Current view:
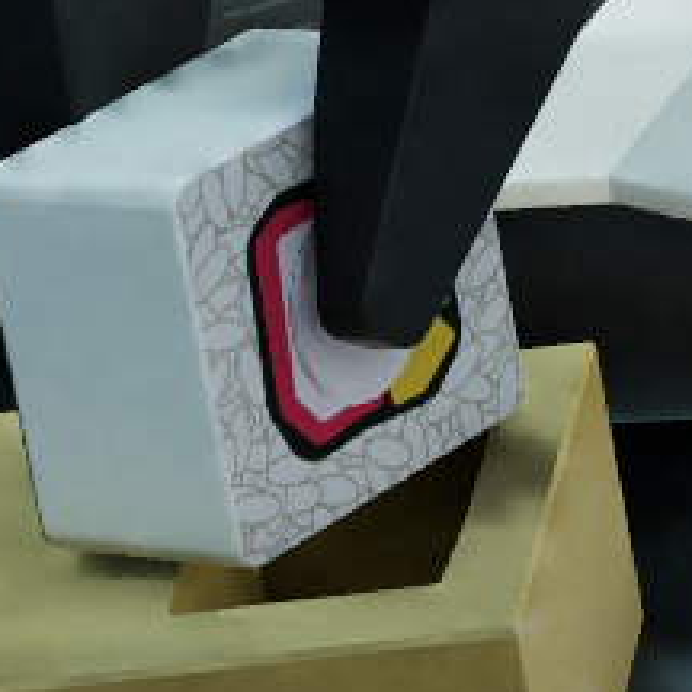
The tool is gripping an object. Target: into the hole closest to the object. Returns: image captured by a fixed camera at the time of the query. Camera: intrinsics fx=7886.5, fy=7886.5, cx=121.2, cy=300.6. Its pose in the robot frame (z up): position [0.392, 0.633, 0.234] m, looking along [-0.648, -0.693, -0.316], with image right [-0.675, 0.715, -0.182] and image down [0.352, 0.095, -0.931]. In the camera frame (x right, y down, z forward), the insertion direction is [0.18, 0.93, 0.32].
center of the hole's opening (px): (334, 509)
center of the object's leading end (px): (289, 479)
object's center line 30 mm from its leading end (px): (219, 113)
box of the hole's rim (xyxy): [161, 406, 498, 616]
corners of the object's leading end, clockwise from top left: (45, 555), (329, 388), (529, 405), (247, 576)
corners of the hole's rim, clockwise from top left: (229, 439), (498, 406), (446, 583), (161, 616)
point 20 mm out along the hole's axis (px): (288, 266)
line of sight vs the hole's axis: 70 degrees
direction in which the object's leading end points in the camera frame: [0.18, 0.94, 0.30]
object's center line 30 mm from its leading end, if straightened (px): (220, 115)
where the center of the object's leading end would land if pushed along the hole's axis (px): (292, 495)

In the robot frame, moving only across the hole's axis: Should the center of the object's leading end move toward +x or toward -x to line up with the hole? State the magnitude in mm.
+x, 1.1 mm

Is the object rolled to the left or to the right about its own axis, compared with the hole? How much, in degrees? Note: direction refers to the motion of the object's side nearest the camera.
left, 30 degrees

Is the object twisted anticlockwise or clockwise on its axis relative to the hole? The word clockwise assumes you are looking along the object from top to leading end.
clockwise

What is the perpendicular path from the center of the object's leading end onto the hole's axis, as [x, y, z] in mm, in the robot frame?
[1.1, 5.4, 0.0]

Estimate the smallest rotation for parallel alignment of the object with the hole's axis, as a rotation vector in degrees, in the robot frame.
[-1, 1, 0]

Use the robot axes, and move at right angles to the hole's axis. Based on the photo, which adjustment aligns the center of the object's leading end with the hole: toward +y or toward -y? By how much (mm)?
+y, 5.4 mm

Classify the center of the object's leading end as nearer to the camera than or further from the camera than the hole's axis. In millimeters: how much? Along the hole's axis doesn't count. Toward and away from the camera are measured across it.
further, 4.6 mm

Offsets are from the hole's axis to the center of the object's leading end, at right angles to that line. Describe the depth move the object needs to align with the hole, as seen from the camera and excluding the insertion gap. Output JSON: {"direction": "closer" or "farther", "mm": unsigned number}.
{"direction": "closer", "mm": 4.6}

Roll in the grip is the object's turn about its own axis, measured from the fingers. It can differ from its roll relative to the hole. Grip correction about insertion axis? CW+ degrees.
-12°

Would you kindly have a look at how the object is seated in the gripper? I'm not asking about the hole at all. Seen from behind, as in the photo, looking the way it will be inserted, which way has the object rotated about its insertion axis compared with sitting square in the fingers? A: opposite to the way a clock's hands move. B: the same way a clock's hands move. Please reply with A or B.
B
